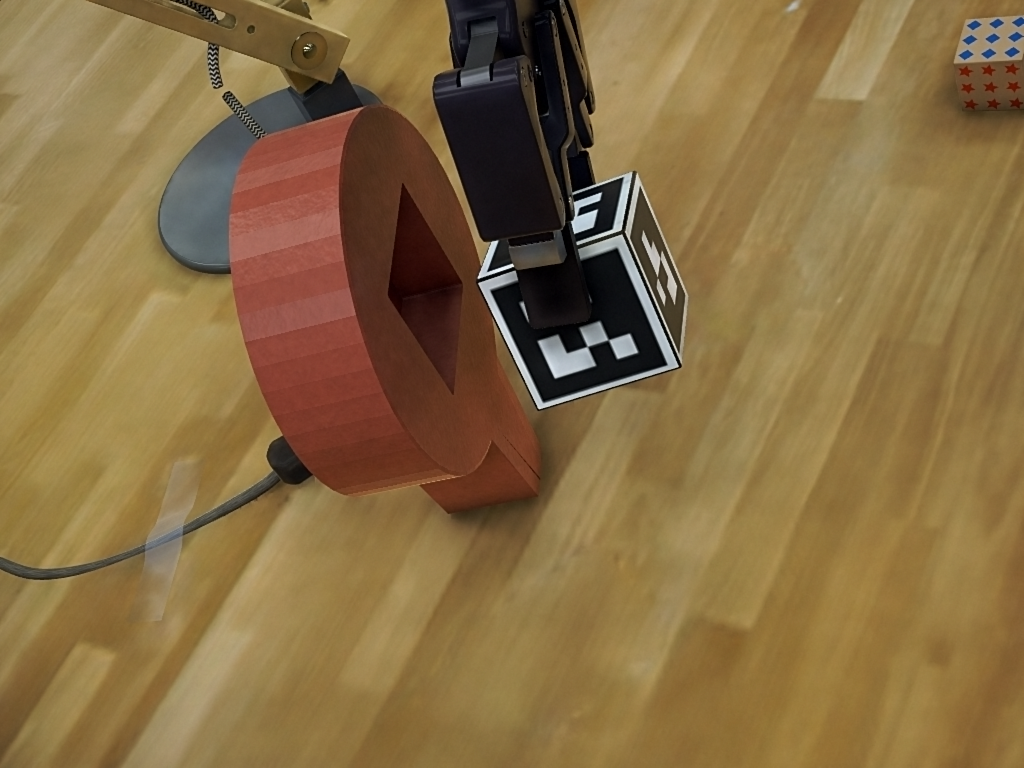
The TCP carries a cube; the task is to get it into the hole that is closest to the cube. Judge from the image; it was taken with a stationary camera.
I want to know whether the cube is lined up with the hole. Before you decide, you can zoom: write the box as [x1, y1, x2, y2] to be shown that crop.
[260, 70, 840, 650]
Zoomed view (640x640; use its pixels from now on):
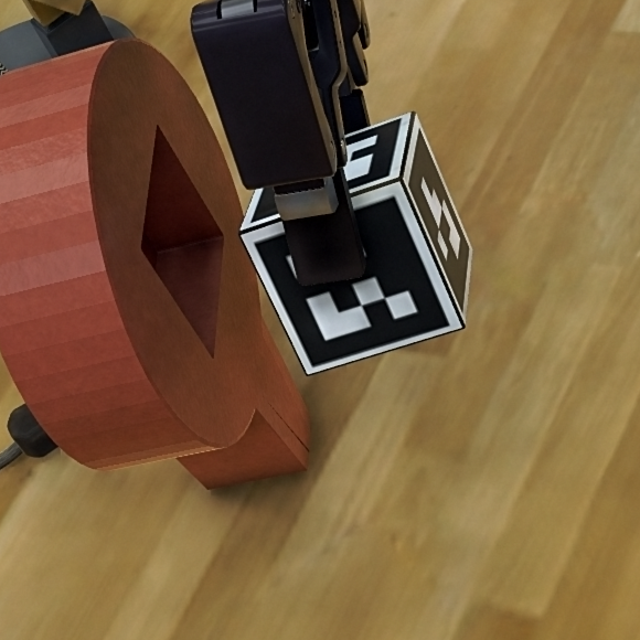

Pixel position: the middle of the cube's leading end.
(284, 267)

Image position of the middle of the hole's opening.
(185, 242)

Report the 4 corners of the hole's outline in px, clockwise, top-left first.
(157, 123), (224, 236), (213, 360), (140, 249)

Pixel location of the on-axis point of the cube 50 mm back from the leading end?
(421, 222)

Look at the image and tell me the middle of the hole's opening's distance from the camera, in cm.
55.8 cm

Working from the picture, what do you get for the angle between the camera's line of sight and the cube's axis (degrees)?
73°

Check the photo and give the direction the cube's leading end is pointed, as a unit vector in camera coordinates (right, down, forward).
[-0.91, 0.28, 0.32]

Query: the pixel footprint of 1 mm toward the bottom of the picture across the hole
2.9

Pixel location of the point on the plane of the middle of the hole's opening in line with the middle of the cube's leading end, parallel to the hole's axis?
(202, 287)

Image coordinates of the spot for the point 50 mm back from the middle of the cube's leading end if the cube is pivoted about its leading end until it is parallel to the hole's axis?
(425, 234)

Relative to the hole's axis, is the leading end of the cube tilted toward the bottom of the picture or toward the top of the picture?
down

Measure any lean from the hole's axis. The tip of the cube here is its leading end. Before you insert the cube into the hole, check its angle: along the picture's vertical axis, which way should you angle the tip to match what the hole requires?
Up

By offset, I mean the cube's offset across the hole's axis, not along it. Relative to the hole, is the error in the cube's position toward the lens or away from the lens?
Away from the lens

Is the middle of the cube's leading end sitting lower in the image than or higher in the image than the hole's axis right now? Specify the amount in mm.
lower, 16.4 mm

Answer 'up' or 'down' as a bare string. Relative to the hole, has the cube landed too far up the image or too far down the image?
down

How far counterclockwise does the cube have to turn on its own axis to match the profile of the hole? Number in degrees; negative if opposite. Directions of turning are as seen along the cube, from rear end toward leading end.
21
